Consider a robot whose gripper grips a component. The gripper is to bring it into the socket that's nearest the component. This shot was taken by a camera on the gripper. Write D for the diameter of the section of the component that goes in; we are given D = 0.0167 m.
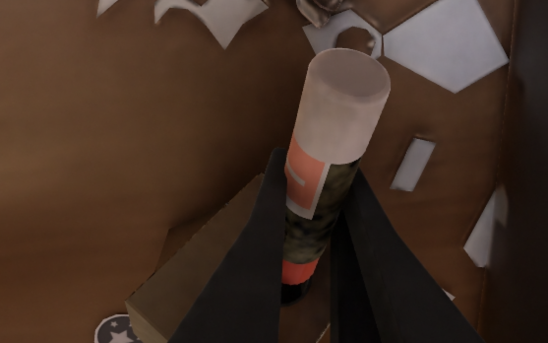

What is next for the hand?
Tilt the component's tail end 4 deg toward the camera, pivoting on its leading end. Move the component 2 mm left. Then guide it straight in.
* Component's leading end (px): (290, 261)
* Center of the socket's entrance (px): (280, 274)
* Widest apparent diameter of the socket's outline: 58 px
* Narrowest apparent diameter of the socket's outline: 55 px
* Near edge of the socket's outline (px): (271, 302)
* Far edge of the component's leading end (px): (297, 240)
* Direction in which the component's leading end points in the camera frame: [-0.19, 0.70, 0.69]
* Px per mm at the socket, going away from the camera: 2.7
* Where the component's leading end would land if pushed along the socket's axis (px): (285, 277)
